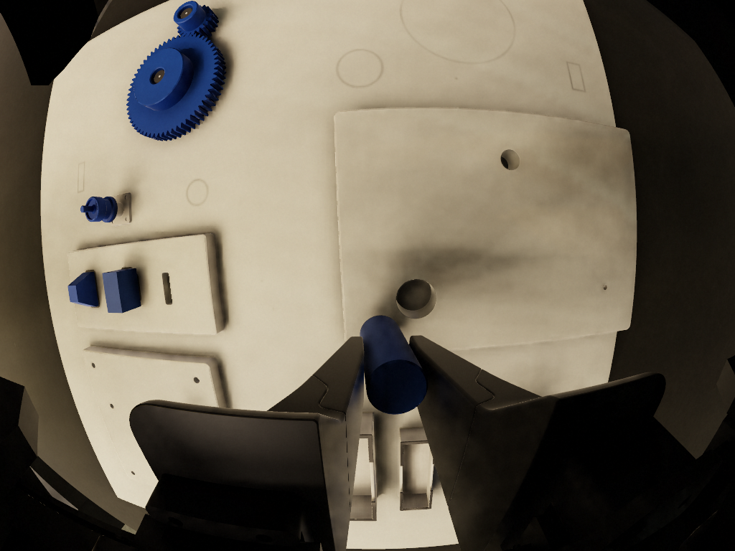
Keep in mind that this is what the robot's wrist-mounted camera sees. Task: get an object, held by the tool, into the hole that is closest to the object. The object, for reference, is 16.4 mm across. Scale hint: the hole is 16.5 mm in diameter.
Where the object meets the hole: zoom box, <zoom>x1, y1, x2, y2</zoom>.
<zoom>340, 240, 530, 430</zoom>
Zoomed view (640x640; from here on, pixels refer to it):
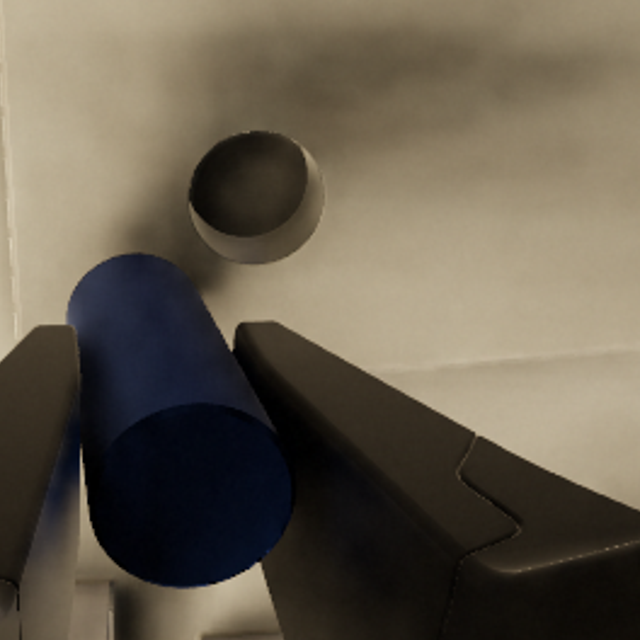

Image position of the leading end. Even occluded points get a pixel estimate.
[134, 318]

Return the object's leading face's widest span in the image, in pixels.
137 px

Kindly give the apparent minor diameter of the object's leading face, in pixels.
129 px

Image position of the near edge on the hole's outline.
[244, 132]

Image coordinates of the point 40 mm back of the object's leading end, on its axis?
[179, 455]

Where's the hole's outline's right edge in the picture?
[323, 185]

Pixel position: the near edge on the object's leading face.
[121, 253]

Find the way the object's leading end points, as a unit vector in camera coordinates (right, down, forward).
[-0.06, -0.12, 0.99]

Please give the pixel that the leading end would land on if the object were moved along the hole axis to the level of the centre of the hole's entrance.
[134, 299]

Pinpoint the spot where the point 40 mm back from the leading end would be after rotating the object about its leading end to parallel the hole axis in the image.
[131, 466]

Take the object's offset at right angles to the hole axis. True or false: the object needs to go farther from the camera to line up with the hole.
False
